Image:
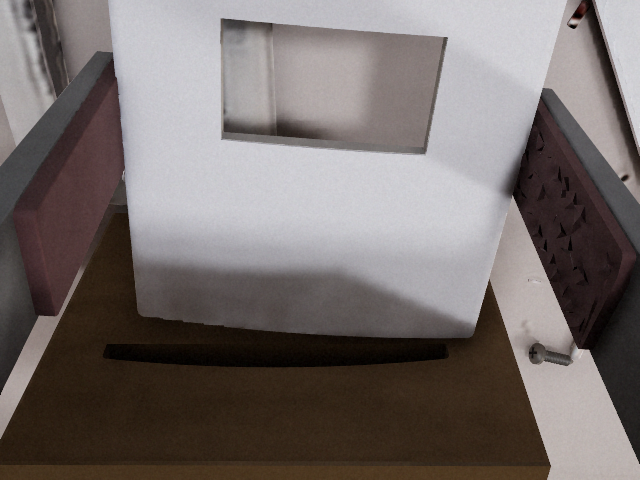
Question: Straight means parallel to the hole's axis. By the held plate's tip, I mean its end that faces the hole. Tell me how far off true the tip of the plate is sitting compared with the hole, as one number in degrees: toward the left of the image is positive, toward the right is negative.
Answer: 5°

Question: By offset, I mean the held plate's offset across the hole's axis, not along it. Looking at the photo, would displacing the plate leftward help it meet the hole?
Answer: Yes

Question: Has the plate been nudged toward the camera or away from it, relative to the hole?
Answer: Away from it
